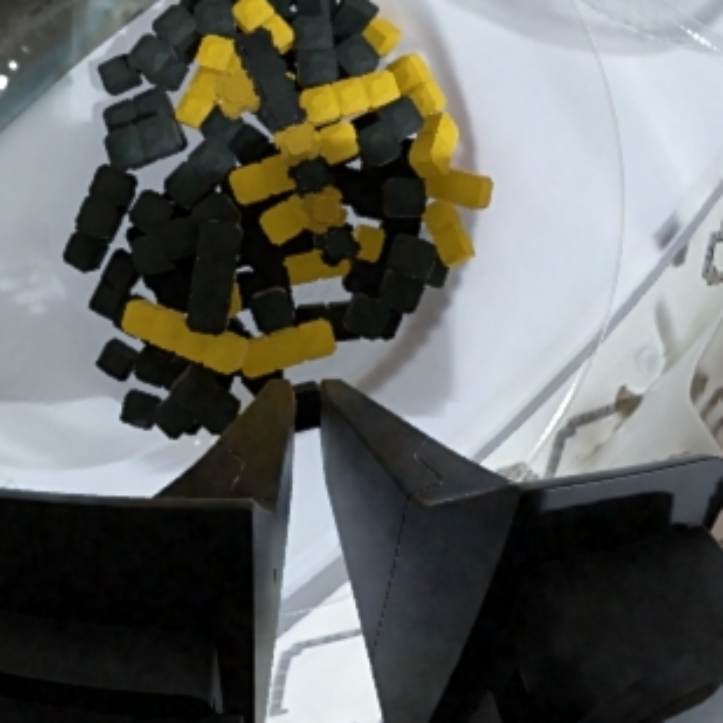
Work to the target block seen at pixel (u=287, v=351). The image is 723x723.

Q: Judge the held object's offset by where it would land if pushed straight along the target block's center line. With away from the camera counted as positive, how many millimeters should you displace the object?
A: -11 mm
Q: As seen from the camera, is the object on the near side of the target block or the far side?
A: far
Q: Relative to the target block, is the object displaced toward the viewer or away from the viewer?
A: Away from the viewer
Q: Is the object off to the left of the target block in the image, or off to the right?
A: It's off to the right.
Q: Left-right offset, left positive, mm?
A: -2 mm
